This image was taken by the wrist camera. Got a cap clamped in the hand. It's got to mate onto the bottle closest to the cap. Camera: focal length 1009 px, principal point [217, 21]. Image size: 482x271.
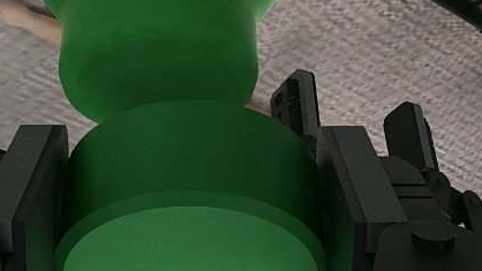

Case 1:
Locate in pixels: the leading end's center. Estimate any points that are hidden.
[192, 183]

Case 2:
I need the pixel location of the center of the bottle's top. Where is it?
[159, 86]

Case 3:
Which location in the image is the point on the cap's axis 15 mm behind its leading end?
[191, 266]

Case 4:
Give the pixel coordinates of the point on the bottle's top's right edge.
[257, 85]

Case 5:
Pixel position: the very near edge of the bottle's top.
[157, 27]

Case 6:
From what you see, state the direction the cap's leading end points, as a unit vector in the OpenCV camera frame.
[0.00, -0.70, 0.72]

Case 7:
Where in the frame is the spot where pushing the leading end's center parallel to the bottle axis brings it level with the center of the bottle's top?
[191, 86]

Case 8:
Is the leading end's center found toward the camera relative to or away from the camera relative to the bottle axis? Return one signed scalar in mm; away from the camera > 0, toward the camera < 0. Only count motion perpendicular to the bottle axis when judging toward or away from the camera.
0

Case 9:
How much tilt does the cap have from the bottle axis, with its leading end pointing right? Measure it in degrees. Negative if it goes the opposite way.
1.7

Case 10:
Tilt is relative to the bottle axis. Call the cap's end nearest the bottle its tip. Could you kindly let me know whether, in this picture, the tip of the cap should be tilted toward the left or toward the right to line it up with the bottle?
The tip should be tilted toward the left.

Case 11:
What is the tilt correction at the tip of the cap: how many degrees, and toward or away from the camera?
8.7° toward the camera

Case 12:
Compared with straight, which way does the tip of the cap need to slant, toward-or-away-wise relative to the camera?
Toward the camera

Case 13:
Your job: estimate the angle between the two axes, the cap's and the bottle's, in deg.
8.8°
